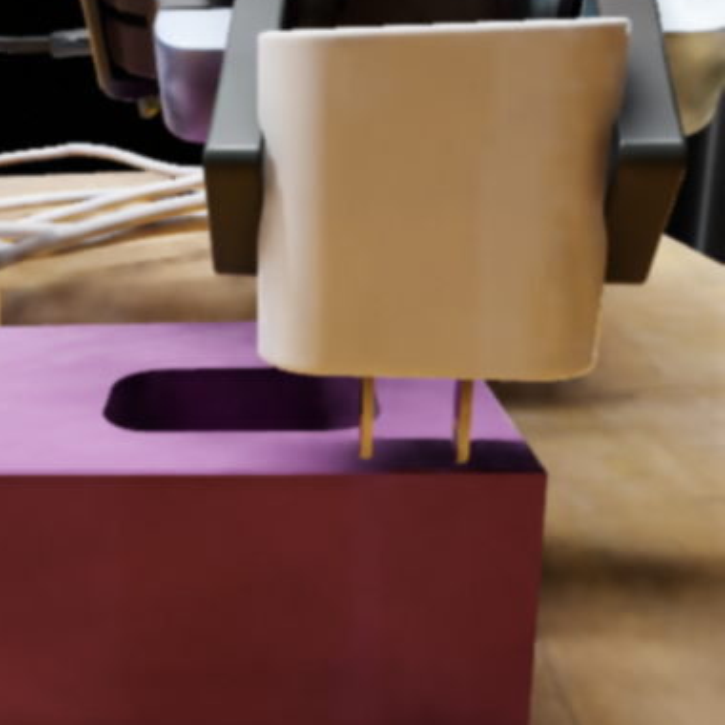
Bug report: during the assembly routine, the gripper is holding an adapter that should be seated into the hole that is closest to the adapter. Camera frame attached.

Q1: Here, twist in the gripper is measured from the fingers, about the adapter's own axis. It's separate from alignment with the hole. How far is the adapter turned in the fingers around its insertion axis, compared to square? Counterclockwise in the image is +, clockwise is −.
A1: 3°

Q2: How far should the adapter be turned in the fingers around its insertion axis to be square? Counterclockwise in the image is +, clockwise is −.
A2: -3°

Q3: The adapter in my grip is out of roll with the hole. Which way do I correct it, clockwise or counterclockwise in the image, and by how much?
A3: Counterclockwise, by 5°.

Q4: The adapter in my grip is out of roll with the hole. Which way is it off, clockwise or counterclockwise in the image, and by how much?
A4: Clockwise, by 5°.

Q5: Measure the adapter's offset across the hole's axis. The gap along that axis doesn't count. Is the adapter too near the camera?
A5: Yes

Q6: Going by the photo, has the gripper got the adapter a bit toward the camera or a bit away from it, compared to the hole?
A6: A bit toward the camera, 28.8 mm.

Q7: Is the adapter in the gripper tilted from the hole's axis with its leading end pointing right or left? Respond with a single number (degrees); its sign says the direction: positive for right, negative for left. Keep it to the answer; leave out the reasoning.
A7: -1

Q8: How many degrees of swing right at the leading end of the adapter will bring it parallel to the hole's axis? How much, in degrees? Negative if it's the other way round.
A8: 1
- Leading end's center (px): (411, 456)
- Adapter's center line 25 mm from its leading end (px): (420, 282)
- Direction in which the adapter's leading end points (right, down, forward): [0.04, 0.96, 0.29]
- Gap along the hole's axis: 0.0024 m
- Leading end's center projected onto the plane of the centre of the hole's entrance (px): (411, 471)
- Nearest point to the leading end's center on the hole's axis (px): (239, 384)
